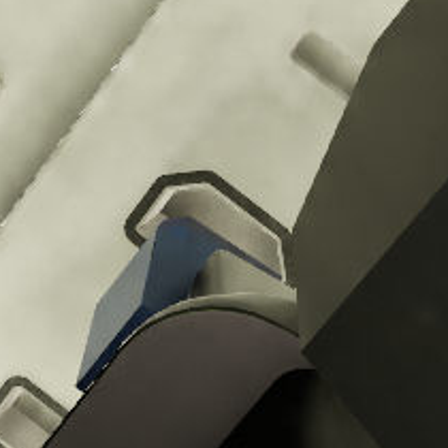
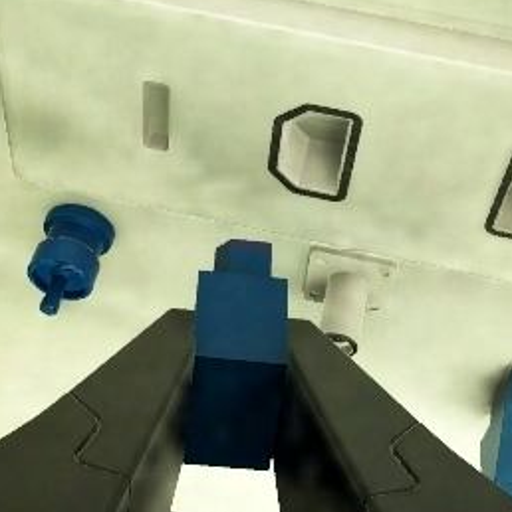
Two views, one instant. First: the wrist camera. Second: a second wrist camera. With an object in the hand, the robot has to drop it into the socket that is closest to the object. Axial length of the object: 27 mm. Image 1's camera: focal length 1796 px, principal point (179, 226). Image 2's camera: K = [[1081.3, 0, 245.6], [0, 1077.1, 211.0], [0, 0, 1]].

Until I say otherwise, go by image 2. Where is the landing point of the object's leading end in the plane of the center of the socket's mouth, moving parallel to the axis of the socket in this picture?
(277, 136)

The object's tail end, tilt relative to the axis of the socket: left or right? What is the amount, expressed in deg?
8° right

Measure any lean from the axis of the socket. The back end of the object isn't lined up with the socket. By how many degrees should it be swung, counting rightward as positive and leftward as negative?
-8°

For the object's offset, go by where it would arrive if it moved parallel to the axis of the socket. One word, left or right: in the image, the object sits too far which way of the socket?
left

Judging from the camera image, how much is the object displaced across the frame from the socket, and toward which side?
6.4 mm toward the left

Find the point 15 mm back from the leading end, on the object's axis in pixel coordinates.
(235, 353)

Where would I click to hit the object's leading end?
(238, 282)

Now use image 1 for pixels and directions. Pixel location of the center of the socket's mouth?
(218, 244)

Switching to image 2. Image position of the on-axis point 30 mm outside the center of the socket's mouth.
(279, 296)

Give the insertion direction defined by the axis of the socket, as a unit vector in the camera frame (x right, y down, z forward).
[0.21, -0.76, 0.62]

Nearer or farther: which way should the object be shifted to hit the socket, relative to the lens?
Farther

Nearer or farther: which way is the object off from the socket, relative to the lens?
Nearer

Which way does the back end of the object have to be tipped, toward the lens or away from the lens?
Away from the lens

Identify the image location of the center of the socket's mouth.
(312, 153)

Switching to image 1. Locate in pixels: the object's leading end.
(216, 271)

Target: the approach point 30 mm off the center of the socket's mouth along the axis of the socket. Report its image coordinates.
(168, 300)

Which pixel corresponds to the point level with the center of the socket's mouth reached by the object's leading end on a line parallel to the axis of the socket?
(260, 217)

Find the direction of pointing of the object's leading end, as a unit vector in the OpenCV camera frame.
[0.10, -0.46, 0.88]
